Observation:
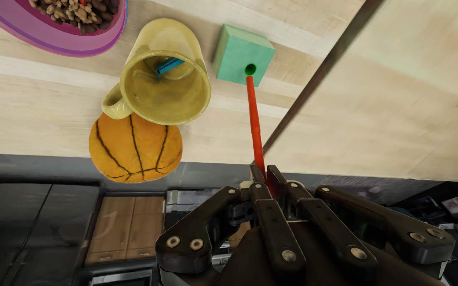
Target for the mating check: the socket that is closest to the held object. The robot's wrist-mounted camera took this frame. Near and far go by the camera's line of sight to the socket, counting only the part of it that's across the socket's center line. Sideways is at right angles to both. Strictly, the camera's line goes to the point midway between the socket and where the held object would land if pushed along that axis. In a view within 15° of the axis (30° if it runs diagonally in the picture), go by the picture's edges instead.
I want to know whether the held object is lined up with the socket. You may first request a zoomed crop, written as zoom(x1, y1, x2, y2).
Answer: zoom(200, 30, 300, 130)
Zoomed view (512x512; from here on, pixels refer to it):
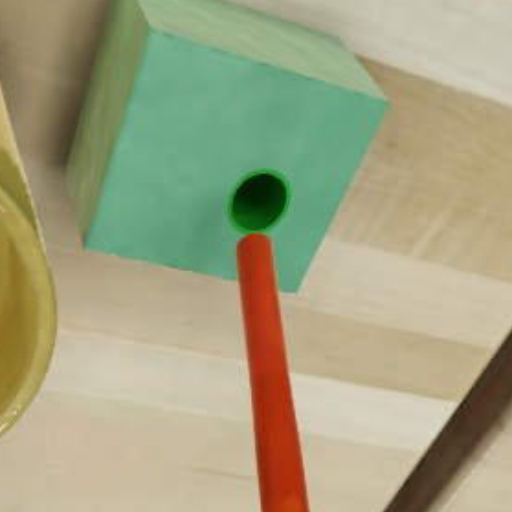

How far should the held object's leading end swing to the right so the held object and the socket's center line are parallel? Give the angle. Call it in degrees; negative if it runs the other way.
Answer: -13

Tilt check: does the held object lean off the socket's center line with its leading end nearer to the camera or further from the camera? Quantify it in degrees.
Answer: 5° nearer
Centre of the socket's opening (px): (259, 202)
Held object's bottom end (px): (253, 249)
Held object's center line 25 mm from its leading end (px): (262, 322)
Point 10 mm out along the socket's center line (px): (268, 222)

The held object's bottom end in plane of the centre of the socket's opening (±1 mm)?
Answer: No
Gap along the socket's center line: 20.2 mm
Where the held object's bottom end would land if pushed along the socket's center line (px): (234, 208)
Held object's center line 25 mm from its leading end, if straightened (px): (280, 305)
